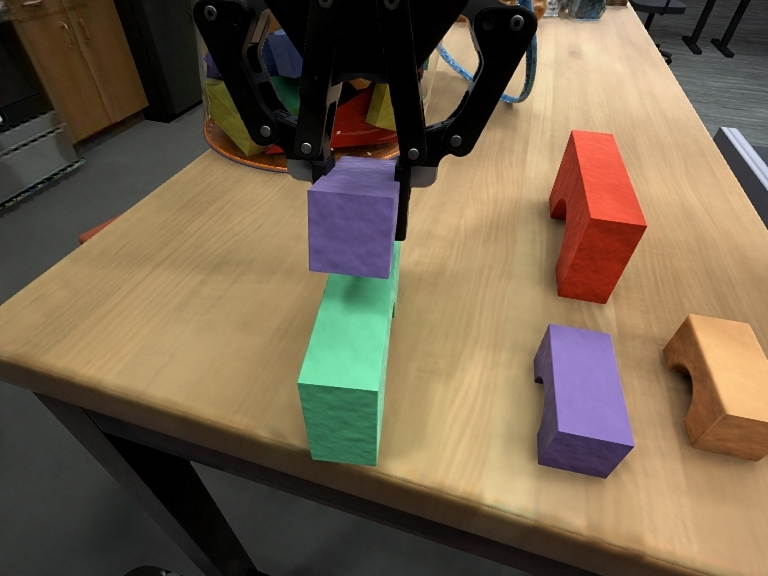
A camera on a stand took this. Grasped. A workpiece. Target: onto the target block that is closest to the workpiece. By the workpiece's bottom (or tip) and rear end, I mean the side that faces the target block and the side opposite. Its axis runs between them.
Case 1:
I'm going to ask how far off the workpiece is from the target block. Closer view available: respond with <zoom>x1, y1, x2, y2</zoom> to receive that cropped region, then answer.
<zoom>160, 160, 510, 510</zoom>
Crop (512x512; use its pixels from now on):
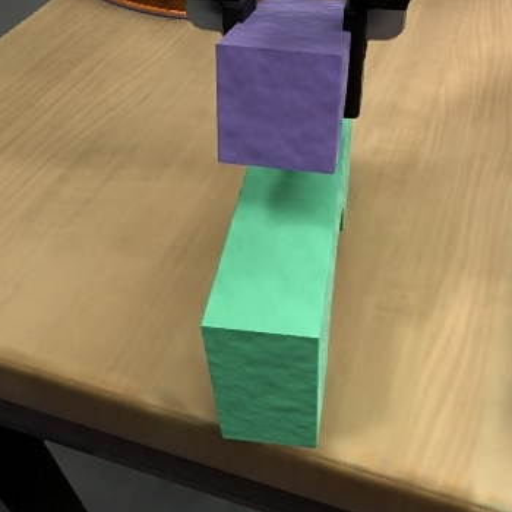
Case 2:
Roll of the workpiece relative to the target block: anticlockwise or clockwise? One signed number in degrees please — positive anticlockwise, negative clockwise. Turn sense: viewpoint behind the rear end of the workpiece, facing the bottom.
-1
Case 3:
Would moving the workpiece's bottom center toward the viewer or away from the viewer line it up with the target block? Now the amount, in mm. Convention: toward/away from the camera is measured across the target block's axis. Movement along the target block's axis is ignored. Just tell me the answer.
0 mm
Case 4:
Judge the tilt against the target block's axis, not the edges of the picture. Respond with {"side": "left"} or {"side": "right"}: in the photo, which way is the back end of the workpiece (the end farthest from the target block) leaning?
{"side": "right"}
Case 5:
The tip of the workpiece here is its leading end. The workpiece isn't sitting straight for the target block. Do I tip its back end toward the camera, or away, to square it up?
Toward
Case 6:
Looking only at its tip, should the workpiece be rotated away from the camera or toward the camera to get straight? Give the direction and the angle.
Away from the camera, 15°
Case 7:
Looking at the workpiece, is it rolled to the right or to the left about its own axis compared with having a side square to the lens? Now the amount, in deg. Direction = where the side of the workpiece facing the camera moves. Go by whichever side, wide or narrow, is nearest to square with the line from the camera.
left, 8°
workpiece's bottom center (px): (294, 123)
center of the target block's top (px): (294, 168)
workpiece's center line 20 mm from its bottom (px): (296, 70)
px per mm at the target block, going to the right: 2.6
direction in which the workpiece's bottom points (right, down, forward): [-0.06, 0.88, 0.47]
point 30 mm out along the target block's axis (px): (293, 104)
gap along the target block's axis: 22 mm
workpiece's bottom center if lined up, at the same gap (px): (293, 123)
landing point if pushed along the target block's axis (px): (294, 168)
